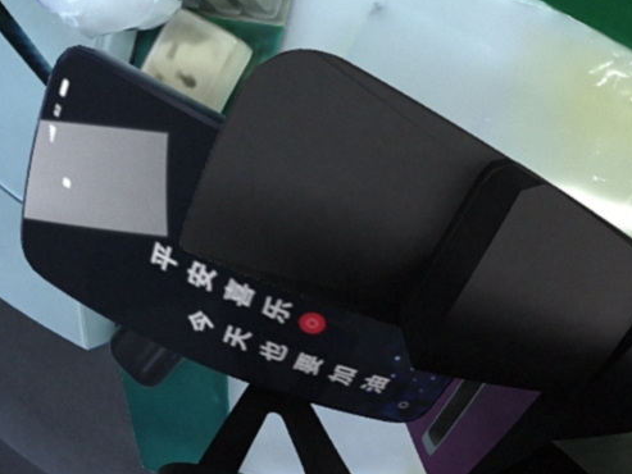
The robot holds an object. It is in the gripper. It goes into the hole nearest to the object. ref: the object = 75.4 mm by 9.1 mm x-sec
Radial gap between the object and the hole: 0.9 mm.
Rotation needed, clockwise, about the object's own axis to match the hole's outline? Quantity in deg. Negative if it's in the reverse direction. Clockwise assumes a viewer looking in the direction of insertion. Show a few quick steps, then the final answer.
Across its leading end, its midline runs from [423, 411] to [516, 283]
Matched to the hole, that would run from [424, 415] to [513, 280]
So it's rolled about 4° clockwise
Answer: -4
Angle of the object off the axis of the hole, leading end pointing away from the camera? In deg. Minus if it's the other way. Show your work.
Leading end at [466, 354]
50 mm back along its center line: [335, 311]
If it were straight, that would be at [335, 314]
The difference has a component of 1.1 px away from the camera
At about 0.96 px/mm, that's 1.1 / 0.96 = 1.1 mm
Its rear end leans asin(1.1 / 50) = 1° that way, so its leading end points towards the camera
Answer: -1
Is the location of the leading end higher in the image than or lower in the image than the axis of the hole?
higher
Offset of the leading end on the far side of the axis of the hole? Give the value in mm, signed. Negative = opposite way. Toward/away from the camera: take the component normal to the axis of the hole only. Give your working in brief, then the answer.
Leading end at [466, 354], hole at [475, 378]
Gap along the axis ≈ 19.3 mm
Pushed straight in, it lands at [505, 363]
Its miss has a component of 26.1 px towards the camera
Scale that way ≈ 1.63 px/mm
Offset = 26.1 / 1.63 = 16.0 mm
Answer: -16.0
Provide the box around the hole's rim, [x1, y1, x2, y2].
[427, 296, 532, 448]
